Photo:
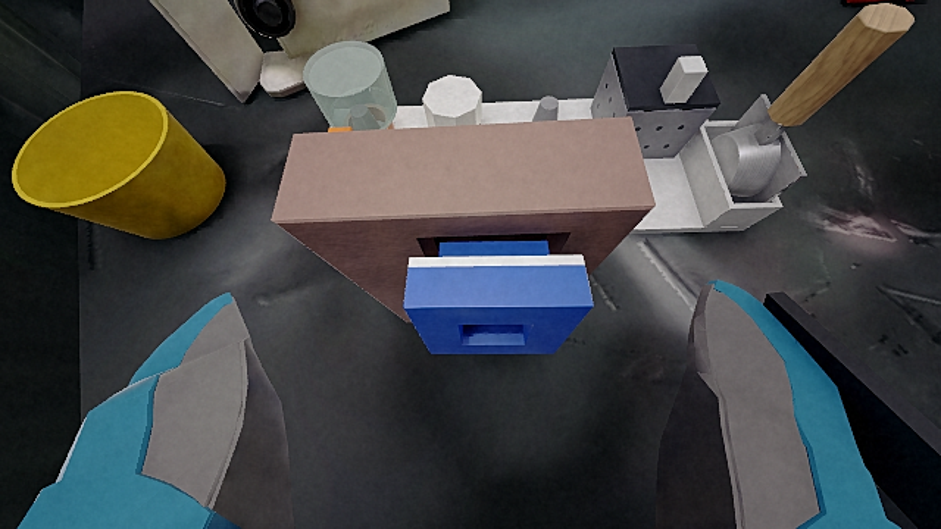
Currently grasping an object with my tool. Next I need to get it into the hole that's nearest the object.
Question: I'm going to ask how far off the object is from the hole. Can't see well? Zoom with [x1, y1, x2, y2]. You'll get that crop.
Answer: [300, 120, 630, 450]
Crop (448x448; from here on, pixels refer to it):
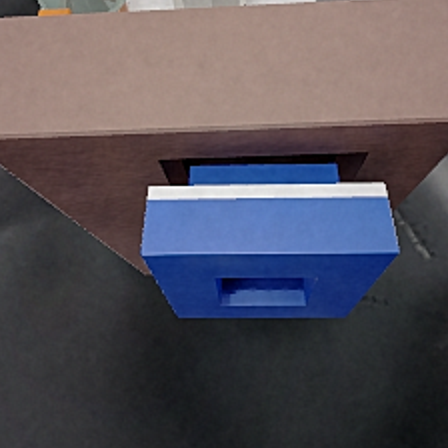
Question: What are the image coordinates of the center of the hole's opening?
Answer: (260, 194)
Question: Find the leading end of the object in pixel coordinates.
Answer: (261, 200)
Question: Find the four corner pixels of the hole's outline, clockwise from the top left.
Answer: (157, 159), (369, 152), (331, 219), (189, 223)
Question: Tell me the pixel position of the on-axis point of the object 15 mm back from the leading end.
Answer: (263, 258)
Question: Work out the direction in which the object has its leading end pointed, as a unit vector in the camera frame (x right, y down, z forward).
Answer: [0.00, -0.86, 0.50]
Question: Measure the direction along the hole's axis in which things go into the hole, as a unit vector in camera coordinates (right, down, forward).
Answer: [-0.01, -0.93, 0.37]
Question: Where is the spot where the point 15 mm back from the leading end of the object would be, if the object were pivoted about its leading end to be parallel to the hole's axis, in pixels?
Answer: (263, 261)
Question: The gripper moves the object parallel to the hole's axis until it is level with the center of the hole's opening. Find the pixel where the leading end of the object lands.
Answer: (260, 184)
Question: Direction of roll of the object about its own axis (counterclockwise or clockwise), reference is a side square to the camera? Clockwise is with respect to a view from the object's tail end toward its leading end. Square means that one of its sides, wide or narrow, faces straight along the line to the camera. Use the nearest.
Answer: Clockwise
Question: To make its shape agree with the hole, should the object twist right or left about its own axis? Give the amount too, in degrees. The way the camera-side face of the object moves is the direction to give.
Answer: Left, 1°
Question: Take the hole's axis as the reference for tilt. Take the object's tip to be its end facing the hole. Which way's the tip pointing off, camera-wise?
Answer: Away from the camera.
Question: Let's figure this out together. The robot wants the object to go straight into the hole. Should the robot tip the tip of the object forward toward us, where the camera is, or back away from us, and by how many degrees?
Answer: Forward toward us, 9 degrees.
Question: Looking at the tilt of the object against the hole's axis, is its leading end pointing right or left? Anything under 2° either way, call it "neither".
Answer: neither
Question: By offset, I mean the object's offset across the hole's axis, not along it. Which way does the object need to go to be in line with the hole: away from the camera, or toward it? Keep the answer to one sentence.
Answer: It needs to go away from the camera.
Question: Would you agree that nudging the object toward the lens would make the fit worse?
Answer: Yes
